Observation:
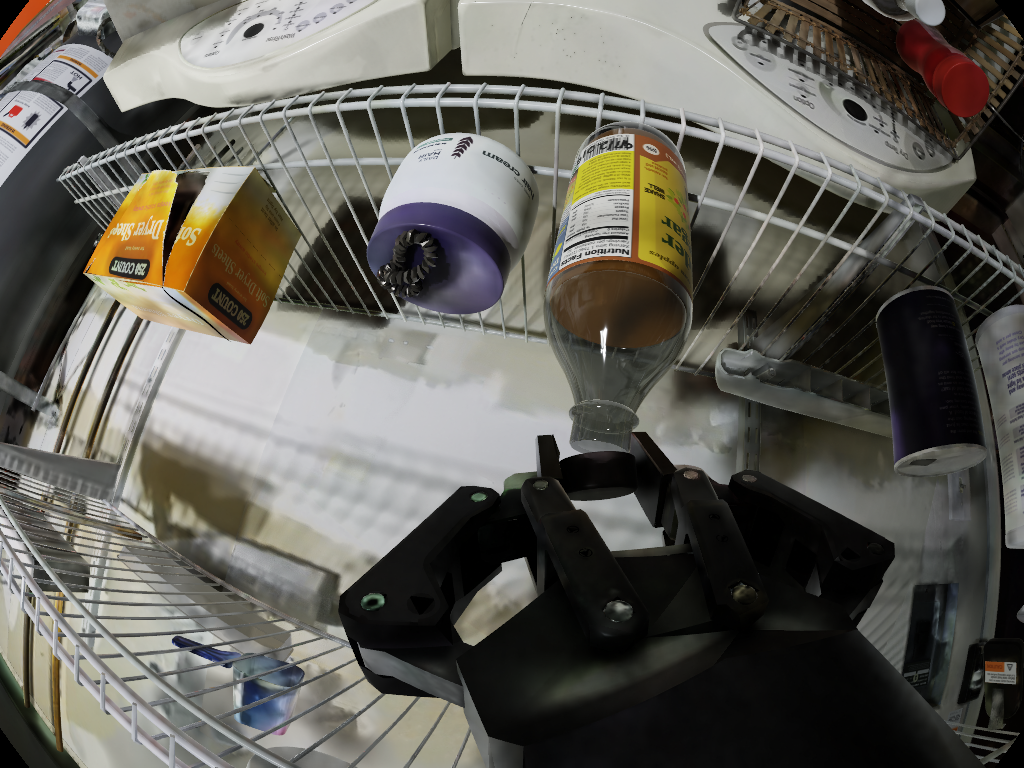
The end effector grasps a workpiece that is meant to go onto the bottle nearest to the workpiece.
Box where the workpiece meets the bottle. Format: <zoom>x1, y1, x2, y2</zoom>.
<zoom>550, 420, 660, 530</zoom>
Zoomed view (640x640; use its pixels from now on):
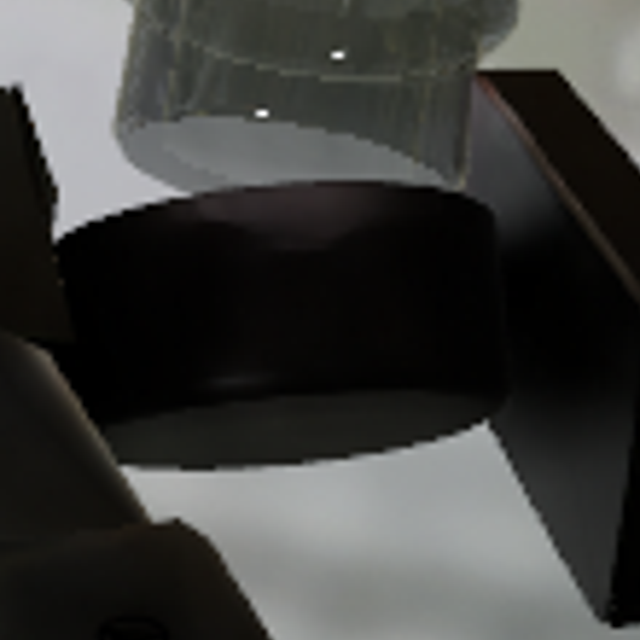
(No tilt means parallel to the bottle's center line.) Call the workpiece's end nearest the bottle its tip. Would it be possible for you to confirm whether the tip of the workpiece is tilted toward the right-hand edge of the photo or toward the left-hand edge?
It is tilted toward the left-hand edge.
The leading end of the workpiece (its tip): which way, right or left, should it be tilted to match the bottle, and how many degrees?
Right, 15°
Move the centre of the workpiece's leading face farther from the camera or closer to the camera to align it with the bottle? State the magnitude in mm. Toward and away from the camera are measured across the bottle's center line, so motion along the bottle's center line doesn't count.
farther, 5.8 mm
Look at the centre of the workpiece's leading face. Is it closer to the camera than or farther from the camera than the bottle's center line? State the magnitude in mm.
closer, 5.8 mm
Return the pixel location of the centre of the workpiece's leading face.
[268, 243]
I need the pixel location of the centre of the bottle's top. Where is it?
[282, 174]
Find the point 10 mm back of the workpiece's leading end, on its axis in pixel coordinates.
[280, 392]
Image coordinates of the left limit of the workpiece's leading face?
[38, 260]
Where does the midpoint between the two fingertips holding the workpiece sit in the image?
[240, 207]
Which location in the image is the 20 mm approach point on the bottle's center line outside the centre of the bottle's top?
[229, 458]
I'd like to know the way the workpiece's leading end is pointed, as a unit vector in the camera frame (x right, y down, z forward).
[-0.02, -0.91, 0.42]
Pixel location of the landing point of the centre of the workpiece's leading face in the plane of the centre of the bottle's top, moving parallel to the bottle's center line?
[285, 150]
